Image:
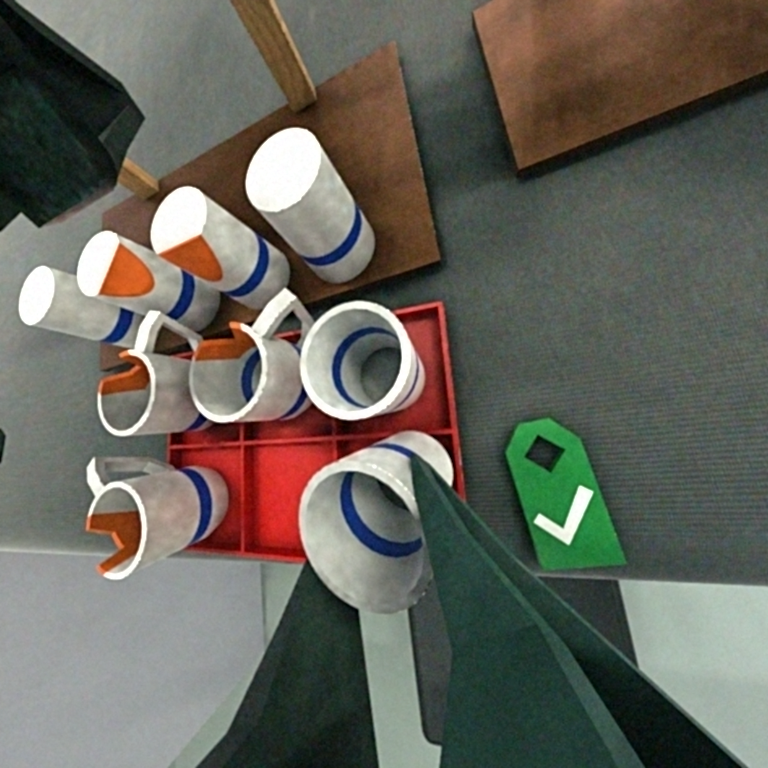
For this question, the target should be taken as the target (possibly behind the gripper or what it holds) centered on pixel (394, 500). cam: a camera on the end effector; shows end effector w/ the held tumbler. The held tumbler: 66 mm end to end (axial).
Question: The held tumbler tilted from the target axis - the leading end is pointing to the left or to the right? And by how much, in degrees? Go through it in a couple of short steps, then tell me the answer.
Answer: Leading end at (413, 468)
50 mm back along its center line: (378, 512)
If it were straight, that would be at (389, 496)
The difference has a component of 12.5 px to the left
At about 2.43 px/mm, that's 12.5 / 2.43 = 5.1 mm
Its tail end leans asin(5.1 / 50) = 6° that way, so its leading end points to the right
Answer: 6° right

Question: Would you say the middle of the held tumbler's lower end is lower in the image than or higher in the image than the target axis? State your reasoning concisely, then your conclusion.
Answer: Leading end at (413, 468), target at (394, 500)
Gap along the axis ≈ 5.5 mm
Pushed straight in, it lands at (415, 466)
Its miss has a component of 35.1 px toward the top of the picture
Scale that way ≈ 1.72 px/mm
Offset = 35.1 / 1.72 = 20.4 mm
Answer: Higher

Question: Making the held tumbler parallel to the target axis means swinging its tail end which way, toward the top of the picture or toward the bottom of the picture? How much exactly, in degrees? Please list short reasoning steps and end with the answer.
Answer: Leading end at (413, 468)
50 mm back along its center line: (378, 512)
If it were straight, that would be at (389, 496)
The difference has a component of 18.6 px toward the bottom of the picture
At about 2.64 px/mm, that's 18.6 / 2.64 = 7.0 mm
Its tail end leans asin(7.0 / 50) = 8° that way, so its leading end points toward the top of the picture
Answer: 8° up

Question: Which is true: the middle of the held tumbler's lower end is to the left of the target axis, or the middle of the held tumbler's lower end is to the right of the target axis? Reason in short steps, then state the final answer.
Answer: Leading end at (413, 468), target at (394, 500)
Gap along the axis ≈ 5.5 mm
Pushed straight in, it lands at (415, 466)
Its miss has a component of 21.1 px to the right
Scale that way ≈ 1.63 px/mm
Offset = 21.1 / 1.63 = 12.9 mm
Answer: Right

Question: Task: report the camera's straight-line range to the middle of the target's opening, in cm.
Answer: 17.0 cm

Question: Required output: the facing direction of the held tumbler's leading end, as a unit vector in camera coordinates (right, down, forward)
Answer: [0.39, -0.04, 0.92]
